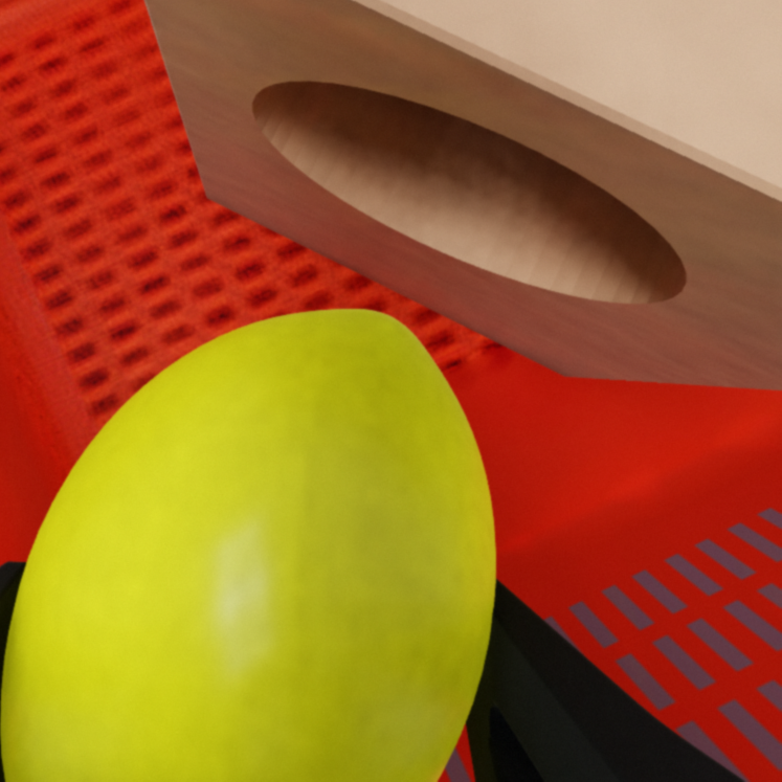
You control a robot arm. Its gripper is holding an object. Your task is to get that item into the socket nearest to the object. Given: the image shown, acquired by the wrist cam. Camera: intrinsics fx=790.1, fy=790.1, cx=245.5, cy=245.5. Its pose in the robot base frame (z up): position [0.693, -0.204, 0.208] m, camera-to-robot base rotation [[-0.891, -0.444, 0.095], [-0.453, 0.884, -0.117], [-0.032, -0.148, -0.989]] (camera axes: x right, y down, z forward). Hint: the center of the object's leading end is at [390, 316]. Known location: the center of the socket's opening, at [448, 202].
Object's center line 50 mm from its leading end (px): [210, 681]
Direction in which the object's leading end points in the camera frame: [0.45, -0.89, 0.02]
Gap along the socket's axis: 17.2 mm
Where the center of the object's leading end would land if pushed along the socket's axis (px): [449, 194]
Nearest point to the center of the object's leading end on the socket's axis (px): [392, 320]
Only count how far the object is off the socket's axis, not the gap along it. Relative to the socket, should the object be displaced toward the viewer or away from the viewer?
Away from the viewer
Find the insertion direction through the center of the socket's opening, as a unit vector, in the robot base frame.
[0.00, -1.00, 0.00]
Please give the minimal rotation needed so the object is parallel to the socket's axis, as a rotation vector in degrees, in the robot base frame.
[6, 0, 0]
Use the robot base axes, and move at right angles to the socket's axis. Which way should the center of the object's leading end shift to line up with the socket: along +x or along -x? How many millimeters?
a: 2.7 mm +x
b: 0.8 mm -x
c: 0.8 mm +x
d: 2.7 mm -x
b
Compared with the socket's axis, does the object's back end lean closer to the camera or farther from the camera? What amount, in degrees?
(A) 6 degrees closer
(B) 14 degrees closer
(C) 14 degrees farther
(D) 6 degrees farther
D
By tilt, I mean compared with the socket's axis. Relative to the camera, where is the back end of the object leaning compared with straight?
Away from the camera
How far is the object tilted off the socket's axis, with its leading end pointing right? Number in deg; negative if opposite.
0
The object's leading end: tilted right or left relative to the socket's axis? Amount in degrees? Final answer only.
0 degrees
